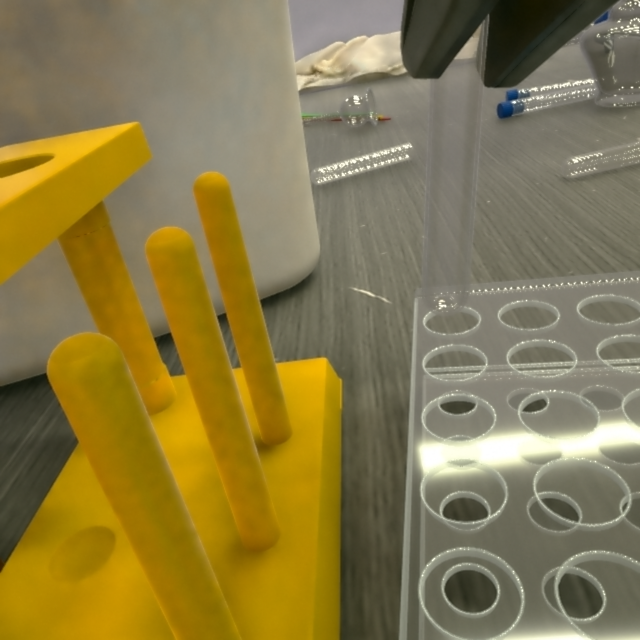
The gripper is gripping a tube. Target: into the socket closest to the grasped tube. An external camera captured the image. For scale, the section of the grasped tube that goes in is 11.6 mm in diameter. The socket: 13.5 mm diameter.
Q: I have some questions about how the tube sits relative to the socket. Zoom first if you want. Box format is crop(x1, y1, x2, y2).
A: crop(300, 140, 570, 410)
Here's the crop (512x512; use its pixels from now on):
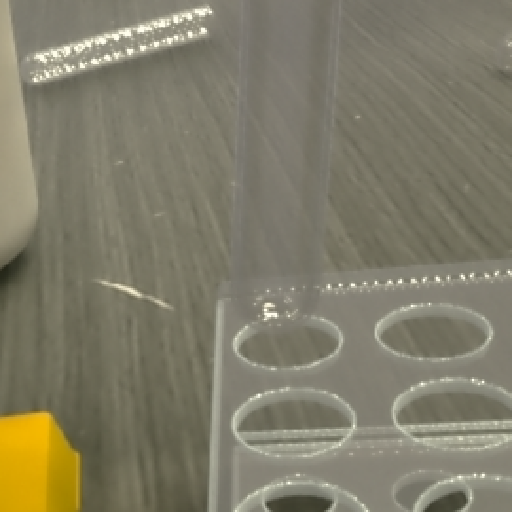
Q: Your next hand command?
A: Swing the tube's tail end 7° left and 14° towards the camera, pivoting on its leading end. Move the tube 1.8 mm right and 2.5 mm away from the camera. Then guide it straight in.
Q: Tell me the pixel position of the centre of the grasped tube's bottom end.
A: (272, 332)
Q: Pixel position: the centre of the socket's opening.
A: (287, 339)
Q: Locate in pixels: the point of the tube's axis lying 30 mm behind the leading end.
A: (285, 100)
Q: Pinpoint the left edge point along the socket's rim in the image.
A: (235, 343)
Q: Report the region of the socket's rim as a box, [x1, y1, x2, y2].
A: [236, 314, 339, 366]
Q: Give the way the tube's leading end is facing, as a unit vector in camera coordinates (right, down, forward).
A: [0.01, 0.96, 0.29]
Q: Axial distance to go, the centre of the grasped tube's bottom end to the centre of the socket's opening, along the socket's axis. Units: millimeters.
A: 2.8 mm
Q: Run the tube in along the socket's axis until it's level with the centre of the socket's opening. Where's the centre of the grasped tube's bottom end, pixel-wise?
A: (274, 350)
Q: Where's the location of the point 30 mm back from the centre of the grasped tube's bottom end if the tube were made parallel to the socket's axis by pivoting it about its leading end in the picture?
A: (255, 114)
